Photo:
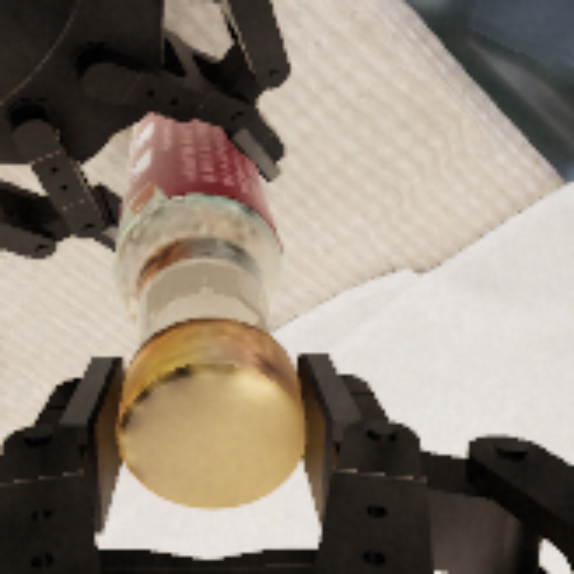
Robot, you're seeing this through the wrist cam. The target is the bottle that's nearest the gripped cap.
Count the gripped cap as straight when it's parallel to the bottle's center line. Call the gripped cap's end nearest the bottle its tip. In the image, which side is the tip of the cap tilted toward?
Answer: Right
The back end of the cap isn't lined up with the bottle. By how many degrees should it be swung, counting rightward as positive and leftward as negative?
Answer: +4°
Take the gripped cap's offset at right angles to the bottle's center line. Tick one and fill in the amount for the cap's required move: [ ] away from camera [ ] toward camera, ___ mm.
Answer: Away from camera, 3.3 mm
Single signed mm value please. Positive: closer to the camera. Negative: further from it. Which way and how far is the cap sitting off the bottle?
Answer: 3.3
